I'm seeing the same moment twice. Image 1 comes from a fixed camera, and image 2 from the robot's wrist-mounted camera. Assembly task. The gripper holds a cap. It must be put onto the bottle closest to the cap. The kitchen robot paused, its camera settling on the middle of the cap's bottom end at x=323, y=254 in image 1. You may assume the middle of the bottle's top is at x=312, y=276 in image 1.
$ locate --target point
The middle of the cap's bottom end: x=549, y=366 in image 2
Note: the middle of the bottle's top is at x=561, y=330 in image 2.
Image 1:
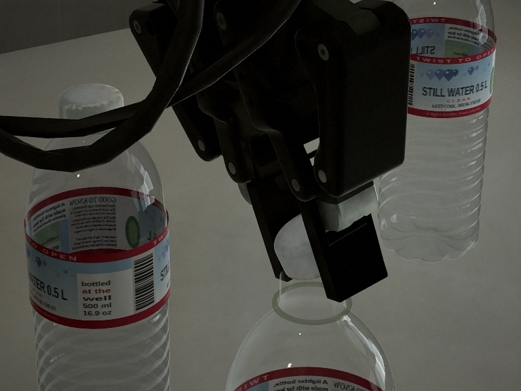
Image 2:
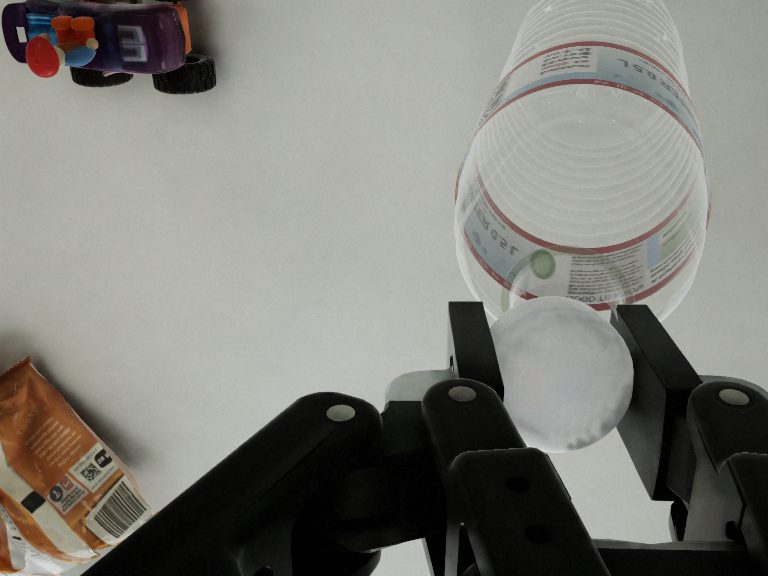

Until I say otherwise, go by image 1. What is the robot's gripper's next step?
Swing the cap's back end 26° right, pivoting on its leading end. Move the cap 3.4 mm left and 0.9 mm toward the camera. Then push it straight on.
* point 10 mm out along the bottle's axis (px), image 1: x=313, y=251
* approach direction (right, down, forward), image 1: [0.00, 0.89, 0.46]
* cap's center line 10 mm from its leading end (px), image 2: x=559, y=381
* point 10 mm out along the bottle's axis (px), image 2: x=556, y=359
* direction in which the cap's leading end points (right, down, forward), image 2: [0.02, -0.17, 0.98]
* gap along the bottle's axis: 8.2 mm
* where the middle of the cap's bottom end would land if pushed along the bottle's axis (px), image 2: x=553, y=343
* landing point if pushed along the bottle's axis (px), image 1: x=322, y=275
